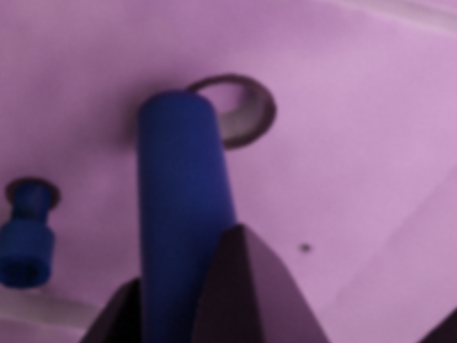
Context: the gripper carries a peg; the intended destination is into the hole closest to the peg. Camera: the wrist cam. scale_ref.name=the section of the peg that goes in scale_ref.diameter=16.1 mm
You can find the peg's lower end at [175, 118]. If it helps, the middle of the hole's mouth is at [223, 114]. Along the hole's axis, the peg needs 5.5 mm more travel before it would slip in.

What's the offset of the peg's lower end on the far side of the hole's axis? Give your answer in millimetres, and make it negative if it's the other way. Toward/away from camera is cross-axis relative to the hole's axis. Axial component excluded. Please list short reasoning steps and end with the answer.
Leading end at [175, 118], hole at [223, 114]
Gap along the axis ≈ 5.5 mm
Pushed straight in, it lands at [173, 97]
Its miss has a component of 22.1 px closer to the camera
Scale that way ≈ 3.51 px/mm
Offset = 22.1 / 3.51 = 6.3 mm
Final answer: -6.3
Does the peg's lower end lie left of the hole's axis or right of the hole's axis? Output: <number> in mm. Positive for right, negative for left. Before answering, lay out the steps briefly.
Leading end at [175, 118], hole at [223, 114]
Gap along the axis ≈ 5.5 mm
Pushed straight in, it lands at [173, 97]
Its miss has a component of 46.6 px left
Scale that way ≈ 4.88 px/mm
Offset = 46.6 / 4.88 = 9.5 mm
Final answer: -9.5
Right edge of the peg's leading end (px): [216, 112]
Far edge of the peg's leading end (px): [180, 146]
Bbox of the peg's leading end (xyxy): [134, 87, 216, 146]
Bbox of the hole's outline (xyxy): [182, 83, 264, 142]
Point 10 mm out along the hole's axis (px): [230, 152]
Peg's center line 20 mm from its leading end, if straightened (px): [184, 208]
